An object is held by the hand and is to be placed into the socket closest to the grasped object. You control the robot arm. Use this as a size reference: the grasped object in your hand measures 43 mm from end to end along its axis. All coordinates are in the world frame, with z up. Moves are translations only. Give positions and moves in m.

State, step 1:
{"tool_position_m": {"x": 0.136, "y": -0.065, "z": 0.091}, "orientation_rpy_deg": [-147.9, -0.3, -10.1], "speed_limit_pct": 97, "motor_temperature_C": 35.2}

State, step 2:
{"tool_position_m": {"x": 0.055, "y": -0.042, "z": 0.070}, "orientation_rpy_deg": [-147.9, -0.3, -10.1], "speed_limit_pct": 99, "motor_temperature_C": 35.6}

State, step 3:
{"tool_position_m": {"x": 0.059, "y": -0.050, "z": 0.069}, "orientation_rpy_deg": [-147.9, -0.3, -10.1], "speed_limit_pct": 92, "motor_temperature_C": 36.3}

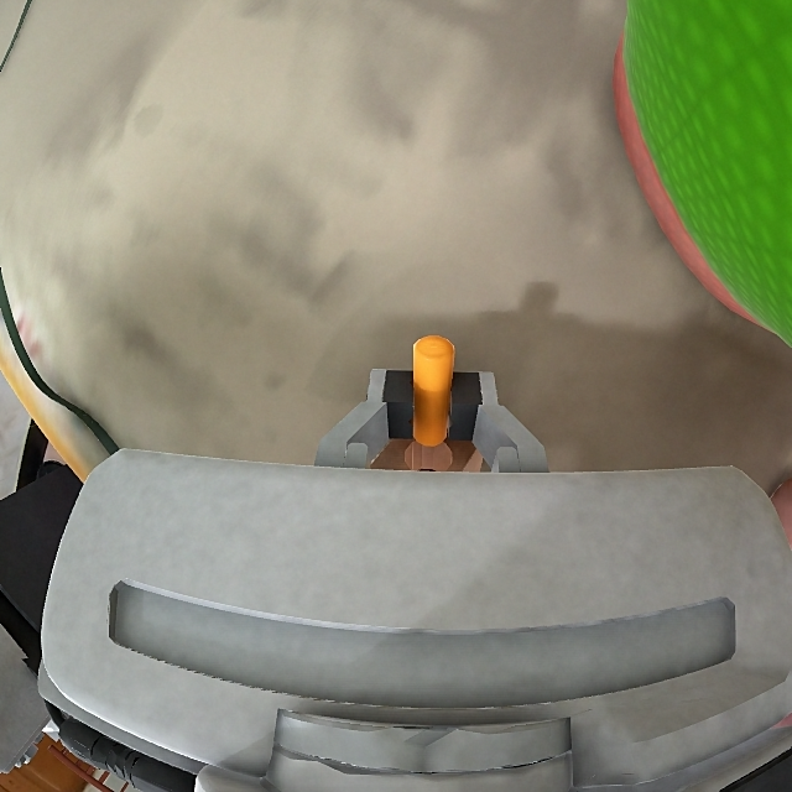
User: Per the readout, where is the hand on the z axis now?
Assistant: 0.069
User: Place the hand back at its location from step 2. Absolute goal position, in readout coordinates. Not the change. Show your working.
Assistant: Now at {"x": 0.059, "y": -0.050, "z": 0.069}
Move by {"x": -0.004, "y": 0.008, "z": 0.001}
x: 0.059 - 0.004 = 0.055
y: -0.050 + 0.008 = -0.042
z: 0.069 + 0.001 = 0.070
=> {"x": 0.055, "y": -0.042, "z": 0.070}
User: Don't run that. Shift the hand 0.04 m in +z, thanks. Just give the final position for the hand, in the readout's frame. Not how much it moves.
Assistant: {"x": 0.059, "y": -0.050, "z": 0.109}
